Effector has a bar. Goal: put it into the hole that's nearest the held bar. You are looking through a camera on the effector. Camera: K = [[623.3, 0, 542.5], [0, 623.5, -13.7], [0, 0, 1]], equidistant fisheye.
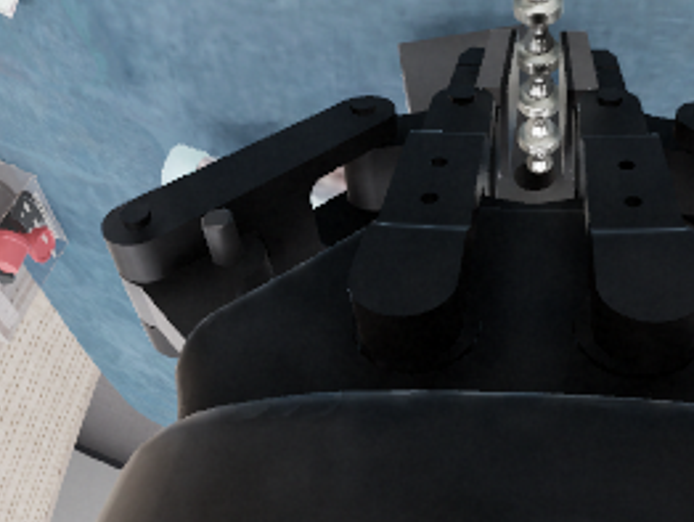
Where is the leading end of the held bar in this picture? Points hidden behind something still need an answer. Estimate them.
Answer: (539, 165)

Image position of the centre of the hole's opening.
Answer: (534, 175)

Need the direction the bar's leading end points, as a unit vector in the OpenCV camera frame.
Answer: [0.00, 0.82, 0.57]

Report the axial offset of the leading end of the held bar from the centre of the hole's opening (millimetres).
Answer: 2.7 mm

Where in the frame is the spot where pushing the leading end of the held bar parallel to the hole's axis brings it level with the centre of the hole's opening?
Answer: (539, 171)

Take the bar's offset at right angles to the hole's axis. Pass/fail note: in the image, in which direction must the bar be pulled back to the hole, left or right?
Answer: Left

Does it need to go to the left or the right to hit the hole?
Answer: left

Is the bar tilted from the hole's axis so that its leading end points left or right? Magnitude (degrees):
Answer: 0°

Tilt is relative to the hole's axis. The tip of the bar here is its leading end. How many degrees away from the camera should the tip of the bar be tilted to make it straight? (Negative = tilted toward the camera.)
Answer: -6°

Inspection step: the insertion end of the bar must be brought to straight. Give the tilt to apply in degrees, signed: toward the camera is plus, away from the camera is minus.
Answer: 6°
